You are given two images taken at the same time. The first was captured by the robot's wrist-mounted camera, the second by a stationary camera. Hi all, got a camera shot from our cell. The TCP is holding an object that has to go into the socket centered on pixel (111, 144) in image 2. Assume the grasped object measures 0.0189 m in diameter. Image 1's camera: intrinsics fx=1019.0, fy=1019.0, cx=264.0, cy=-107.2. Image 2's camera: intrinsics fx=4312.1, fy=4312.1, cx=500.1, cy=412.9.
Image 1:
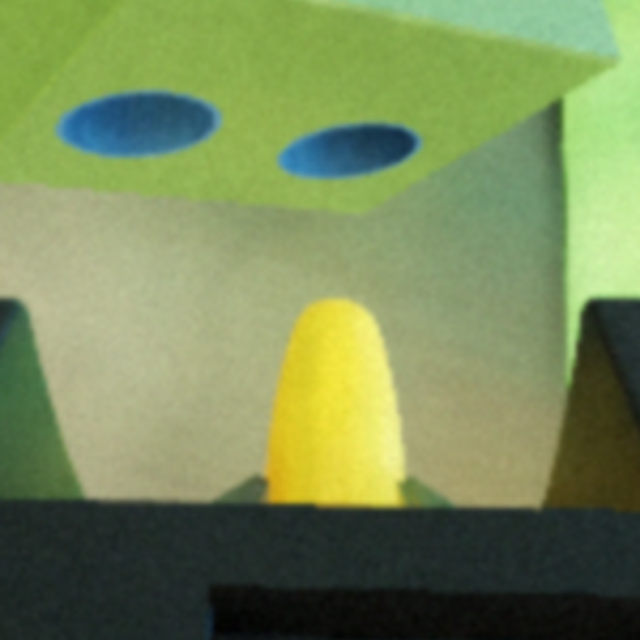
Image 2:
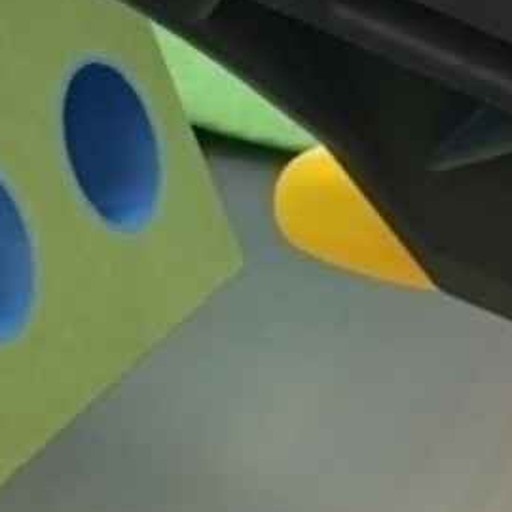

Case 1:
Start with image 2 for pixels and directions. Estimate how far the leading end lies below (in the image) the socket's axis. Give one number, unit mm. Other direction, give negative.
+11.0
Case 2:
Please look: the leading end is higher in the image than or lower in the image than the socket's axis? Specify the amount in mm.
11.0 mm lower
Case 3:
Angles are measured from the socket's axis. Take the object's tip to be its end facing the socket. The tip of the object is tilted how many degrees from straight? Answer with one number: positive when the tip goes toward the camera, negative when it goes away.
+5°
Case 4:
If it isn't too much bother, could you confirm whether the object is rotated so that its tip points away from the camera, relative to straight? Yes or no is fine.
No
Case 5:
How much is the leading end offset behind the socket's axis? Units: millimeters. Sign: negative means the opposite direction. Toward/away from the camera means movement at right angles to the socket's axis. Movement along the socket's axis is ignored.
+5.4
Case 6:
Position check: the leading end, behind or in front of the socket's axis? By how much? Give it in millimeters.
5.4 mm behind
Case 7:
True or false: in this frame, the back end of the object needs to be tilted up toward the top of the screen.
True
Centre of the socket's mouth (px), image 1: (349, 152)
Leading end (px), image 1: (336, 298)
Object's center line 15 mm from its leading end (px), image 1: (335, 413)
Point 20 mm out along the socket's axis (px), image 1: (372, 294)
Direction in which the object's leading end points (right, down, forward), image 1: [0.04, -0.93, 0.36]
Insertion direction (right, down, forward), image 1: [-0.11, -0.81, 0.58]
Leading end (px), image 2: (280, 198)
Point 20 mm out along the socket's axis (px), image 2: (254, 107)
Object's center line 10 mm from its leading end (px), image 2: (358, 203)
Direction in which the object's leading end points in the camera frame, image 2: [-0.93, -0.08, 0.35]
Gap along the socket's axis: 17.3 mm
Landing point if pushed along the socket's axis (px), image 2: (157, 228)
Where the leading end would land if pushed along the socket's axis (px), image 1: (320, 183)
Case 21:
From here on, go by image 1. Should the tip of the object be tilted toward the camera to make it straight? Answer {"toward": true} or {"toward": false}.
{"toward": false}
